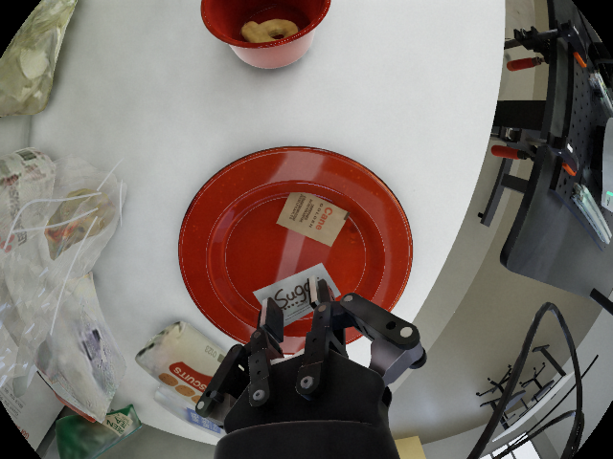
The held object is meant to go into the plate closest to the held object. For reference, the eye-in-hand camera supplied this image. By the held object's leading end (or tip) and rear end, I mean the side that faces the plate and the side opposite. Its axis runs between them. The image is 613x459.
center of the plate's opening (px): (290, 274)
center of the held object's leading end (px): (297, 296)
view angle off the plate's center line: 32°
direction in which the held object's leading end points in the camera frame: [0.03, -0.23, 0.97]
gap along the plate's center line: 53.4 mm
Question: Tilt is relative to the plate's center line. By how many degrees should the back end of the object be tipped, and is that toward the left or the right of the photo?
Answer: 5°, toward the right.
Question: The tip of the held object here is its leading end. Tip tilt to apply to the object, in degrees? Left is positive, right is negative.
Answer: +5°
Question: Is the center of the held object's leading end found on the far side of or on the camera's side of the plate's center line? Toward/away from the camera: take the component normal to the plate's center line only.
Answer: camera's side
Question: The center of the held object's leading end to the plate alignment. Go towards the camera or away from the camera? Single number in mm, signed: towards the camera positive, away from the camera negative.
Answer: -11.7
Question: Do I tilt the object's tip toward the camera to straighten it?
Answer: Yes.
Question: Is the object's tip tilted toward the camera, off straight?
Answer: No.
